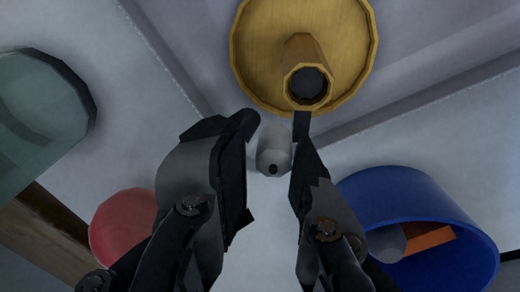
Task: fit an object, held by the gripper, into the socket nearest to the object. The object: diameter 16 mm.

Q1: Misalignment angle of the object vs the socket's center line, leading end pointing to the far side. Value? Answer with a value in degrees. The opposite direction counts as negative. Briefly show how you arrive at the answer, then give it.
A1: Leading end at (275, 135)
20 mm back along its center line: (273, 161)
If it were straight, that would be at (274, 158)
The difference has a component of 3.2 px to the far side
At about 1.86 px/mm, that's 3.2 / 1.86 = 1.7 mm
Its tail end leans asin(1.7 / 20) = 5° that way, so its leading end points to the near side
=> -5
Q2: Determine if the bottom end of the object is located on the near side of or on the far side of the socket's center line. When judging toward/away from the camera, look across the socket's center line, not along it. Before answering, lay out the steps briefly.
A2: Leading end at (275, 135), socket at (307, 88)
Gap along the axis ≈ 1.6 mm
Pushed straight in, it lands at (275, 133)
Its miss has a component of 43.9 px to the far side
Scale that way ≈ 1.89 px/mm
Offset = 43.9 / 1.89 = 23.2 mm
=> far side
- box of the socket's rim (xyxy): [286, 67, 329, 107]
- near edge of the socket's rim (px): (307, 66)
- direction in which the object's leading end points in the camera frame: [0.08, -0.60, 0.79]
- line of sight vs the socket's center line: 21°
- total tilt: 5°
